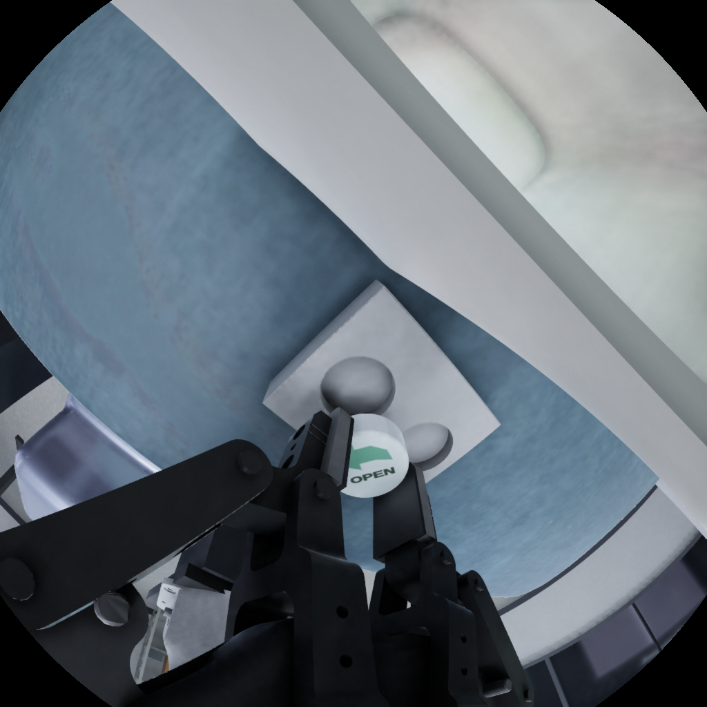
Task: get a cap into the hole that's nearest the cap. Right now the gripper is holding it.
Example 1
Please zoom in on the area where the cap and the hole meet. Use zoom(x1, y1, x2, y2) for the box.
zoom(250, 320, 430, 500)
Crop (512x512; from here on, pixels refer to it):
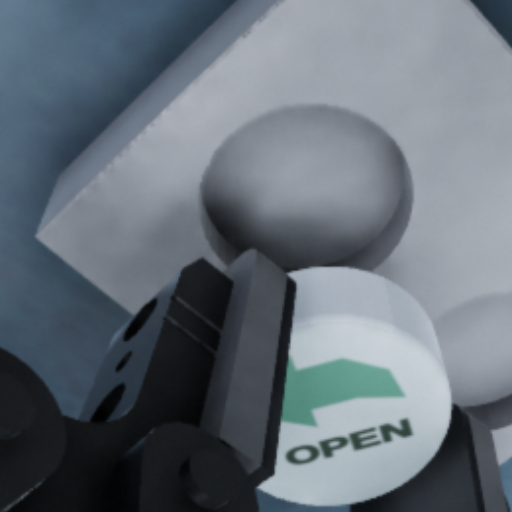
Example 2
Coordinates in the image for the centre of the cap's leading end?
[327, 364]
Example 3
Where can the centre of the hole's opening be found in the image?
[307, 204]
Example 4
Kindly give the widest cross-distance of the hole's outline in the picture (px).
216 px
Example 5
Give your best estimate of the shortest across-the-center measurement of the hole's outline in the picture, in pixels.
189 px
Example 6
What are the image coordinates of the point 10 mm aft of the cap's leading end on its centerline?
[330, 405]
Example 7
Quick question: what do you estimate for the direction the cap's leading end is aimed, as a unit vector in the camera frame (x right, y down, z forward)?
[-0.01, -0.26, 0.96]
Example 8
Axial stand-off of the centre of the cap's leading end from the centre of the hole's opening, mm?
26.5 mm
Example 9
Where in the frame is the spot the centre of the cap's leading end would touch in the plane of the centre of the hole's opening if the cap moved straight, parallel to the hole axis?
[310, 266]
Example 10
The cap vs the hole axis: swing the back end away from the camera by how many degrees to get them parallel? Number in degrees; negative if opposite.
+6
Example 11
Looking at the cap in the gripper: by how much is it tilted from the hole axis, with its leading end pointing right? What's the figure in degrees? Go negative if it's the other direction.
+2
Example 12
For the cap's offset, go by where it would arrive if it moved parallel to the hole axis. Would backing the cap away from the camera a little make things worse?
Yes
